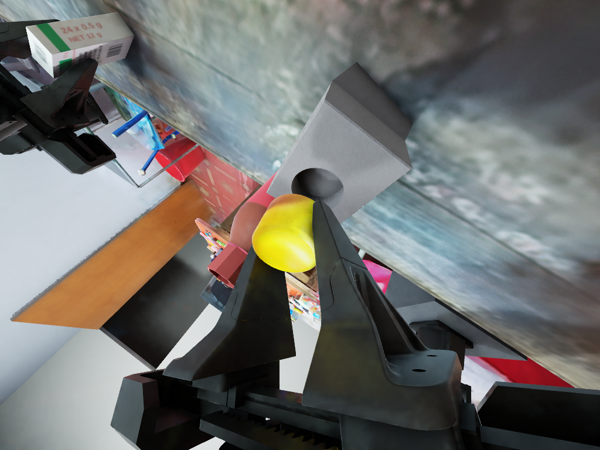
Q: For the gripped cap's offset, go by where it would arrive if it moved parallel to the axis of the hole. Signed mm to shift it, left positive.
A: -7 mm
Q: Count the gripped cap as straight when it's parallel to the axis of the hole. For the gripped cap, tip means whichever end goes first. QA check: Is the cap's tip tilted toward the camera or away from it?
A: The tip is tilted 6° away from the camera.
